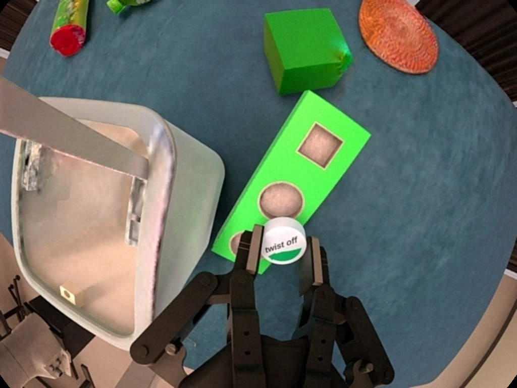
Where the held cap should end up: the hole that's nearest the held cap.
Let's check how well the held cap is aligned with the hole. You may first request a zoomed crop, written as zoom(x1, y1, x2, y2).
zoom(230, 150, 350, 270)
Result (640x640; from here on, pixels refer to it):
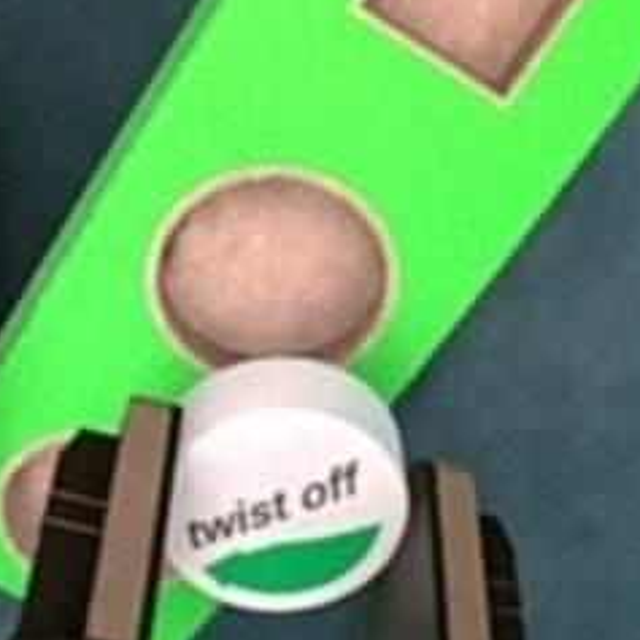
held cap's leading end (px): (278, 463)
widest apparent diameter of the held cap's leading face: 245 px
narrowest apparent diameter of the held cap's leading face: 199 px
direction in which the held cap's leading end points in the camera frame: [0.05, -0.40, 0.92]
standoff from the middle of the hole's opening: 26.8 mm
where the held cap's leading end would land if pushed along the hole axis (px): (277, 358)
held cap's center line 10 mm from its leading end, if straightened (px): (278, 510)
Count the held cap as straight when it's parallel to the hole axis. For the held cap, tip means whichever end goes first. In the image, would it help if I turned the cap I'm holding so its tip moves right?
Yes
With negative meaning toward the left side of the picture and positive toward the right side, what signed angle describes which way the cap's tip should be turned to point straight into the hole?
+3°
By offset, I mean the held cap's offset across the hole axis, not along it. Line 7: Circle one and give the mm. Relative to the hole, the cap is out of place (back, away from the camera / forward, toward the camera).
Back, away from the camera, 13.1 mm
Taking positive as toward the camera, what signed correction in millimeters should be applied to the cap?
+13.1 mm
